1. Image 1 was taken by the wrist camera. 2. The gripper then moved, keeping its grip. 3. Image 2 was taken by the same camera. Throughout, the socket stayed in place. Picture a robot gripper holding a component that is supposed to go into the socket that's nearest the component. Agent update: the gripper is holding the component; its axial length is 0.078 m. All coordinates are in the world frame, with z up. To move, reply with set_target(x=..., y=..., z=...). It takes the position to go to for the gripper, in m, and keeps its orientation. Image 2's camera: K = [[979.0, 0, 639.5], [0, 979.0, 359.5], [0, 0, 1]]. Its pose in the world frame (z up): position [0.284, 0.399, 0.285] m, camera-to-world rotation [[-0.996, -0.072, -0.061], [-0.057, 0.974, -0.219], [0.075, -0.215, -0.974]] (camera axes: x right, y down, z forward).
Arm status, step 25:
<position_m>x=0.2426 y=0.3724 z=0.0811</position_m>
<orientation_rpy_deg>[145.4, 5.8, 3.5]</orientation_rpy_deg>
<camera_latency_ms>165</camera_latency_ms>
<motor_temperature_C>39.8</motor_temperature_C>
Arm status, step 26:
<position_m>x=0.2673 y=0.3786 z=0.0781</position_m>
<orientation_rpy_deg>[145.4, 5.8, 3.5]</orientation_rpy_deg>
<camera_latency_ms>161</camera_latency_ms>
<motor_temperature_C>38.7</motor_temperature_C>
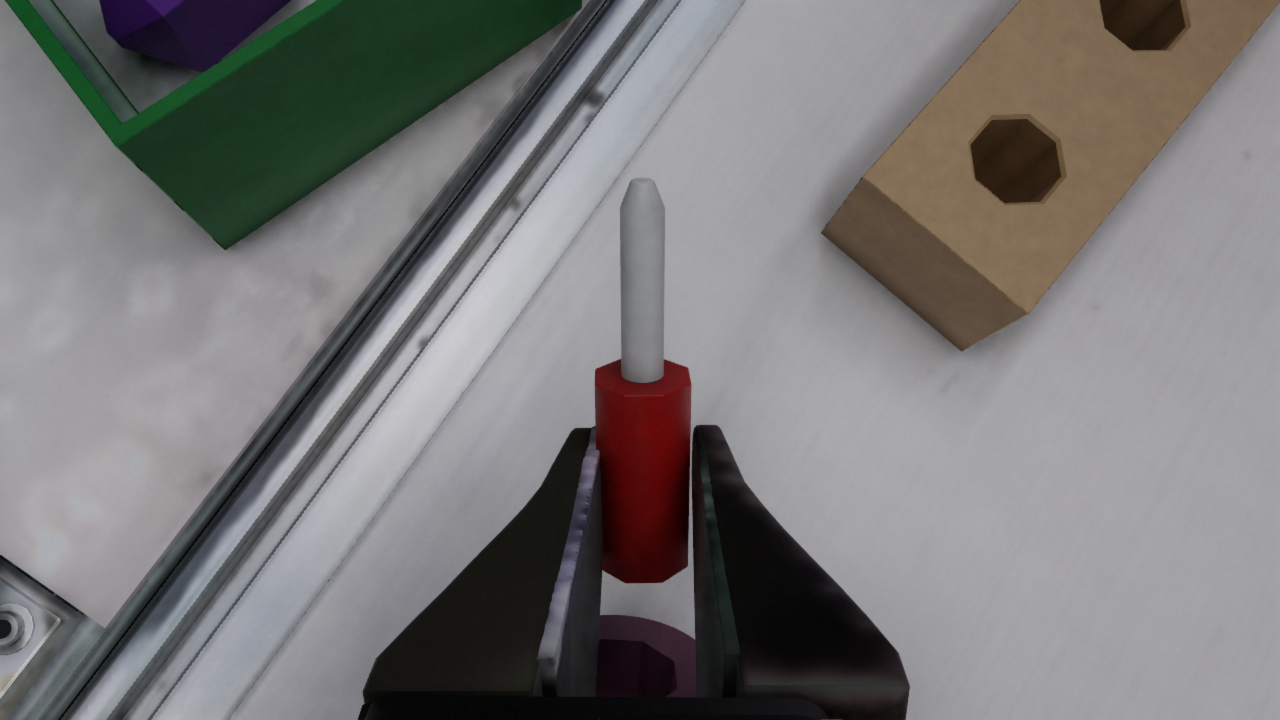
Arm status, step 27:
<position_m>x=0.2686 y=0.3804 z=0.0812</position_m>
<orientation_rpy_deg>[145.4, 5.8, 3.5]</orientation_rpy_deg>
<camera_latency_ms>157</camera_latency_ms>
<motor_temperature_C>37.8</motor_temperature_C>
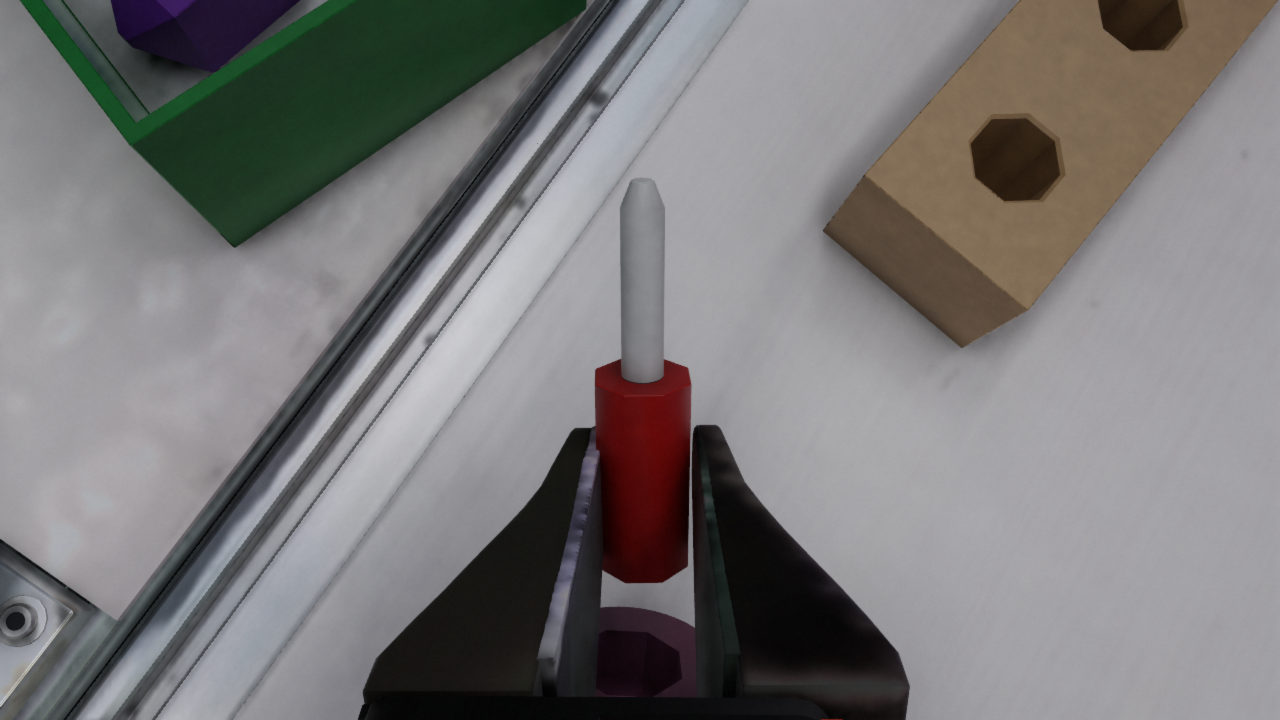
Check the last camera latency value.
157 ms
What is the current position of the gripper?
x=0.2686 y=0.3804 z=0.0812
